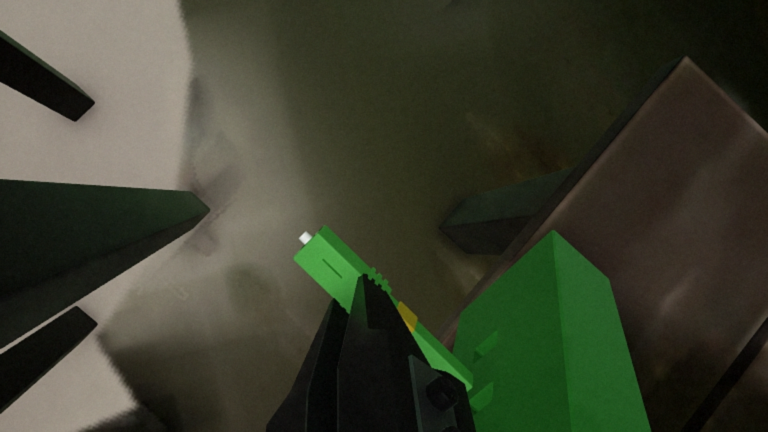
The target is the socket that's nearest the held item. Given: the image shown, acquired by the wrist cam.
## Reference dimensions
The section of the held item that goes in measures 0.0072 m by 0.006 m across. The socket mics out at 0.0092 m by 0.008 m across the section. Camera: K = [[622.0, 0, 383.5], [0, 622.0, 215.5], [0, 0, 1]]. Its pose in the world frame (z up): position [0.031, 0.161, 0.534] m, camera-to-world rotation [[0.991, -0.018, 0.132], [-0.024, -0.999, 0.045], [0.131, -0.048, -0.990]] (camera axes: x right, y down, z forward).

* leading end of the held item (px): (463, 390)
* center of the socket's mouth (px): (479, 401)
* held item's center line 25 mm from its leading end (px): (386, 316)
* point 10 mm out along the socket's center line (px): (446, 373)
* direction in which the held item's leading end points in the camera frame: [0.71, 0.70, 0.07]
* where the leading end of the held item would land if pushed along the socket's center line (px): (475, 400)
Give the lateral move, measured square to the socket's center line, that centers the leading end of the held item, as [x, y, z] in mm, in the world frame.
[0.3, 0.3, 2.1]
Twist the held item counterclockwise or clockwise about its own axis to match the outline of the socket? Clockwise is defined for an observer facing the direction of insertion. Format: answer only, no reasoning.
clockwise
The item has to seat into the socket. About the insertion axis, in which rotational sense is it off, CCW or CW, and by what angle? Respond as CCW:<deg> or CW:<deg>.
CCW:6
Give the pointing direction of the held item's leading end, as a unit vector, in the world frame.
[0.70, -0.71, -0.01]
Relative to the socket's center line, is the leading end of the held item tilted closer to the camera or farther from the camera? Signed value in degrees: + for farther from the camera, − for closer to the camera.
0
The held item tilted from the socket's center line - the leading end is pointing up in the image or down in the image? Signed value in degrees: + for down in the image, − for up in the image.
3
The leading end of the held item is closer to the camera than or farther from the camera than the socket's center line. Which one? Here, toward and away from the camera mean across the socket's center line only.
farther
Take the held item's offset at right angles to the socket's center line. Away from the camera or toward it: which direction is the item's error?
Away from the camera.
